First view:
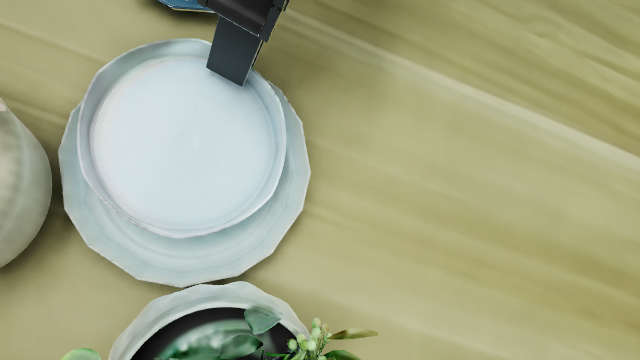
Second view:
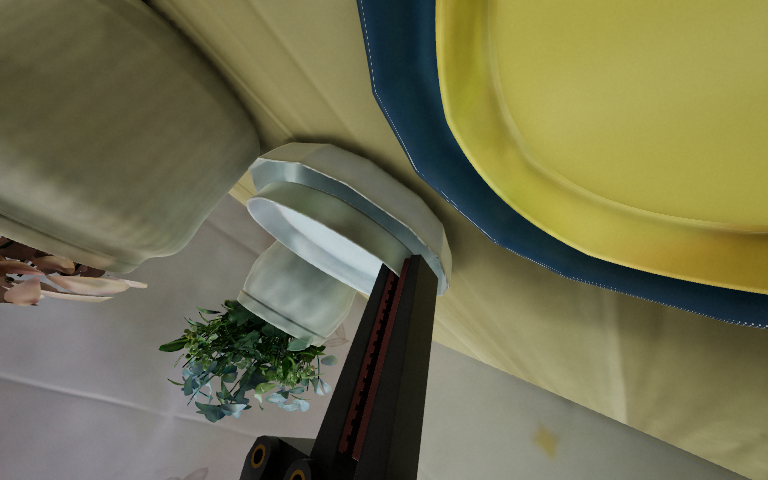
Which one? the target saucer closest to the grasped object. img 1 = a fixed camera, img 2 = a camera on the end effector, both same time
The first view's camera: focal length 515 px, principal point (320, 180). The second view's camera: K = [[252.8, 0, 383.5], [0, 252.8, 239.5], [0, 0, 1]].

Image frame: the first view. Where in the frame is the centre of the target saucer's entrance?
(191, 162)

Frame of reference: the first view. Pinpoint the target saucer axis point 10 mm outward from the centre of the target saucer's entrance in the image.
(191, 159)

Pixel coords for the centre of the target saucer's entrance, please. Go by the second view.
(346, 242)

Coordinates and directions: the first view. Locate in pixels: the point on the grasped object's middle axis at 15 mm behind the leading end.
(186, 135)

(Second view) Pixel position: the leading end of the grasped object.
(347, 239)

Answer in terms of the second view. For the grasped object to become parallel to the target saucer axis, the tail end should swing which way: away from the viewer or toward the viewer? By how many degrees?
0 degrees

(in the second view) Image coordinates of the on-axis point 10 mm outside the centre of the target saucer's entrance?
(338, 255)

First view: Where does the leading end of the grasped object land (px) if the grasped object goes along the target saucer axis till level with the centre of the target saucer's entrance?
(186, 142)

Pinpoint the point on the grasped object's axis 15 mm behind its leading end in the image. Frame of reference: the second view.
(334, 260)

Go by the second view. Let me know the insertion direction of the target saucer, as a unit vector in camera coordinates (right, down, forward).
[0.47, -0.80, 0.36]

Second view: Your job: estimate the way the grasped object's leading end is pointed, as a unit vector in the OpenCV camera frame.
[0.46, -0.81, 0.35]

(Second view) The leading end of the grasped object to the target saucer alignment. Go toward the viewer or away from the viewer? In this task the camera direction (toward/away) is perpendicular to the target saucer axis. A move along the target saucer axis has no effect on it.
away

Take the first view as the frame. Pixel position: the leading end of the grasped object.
(186, 141)

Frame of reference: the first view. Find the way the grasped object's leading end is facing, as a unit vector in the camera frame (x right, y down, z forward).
[-0.26, 0.15, 0.95]

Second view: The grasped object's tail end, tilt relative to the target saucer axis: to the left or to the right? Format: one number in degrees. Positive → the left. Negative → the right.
-1

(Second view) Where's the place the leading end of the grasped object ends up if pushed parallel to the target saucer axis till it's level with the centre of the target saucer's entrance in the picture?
(349, 237)
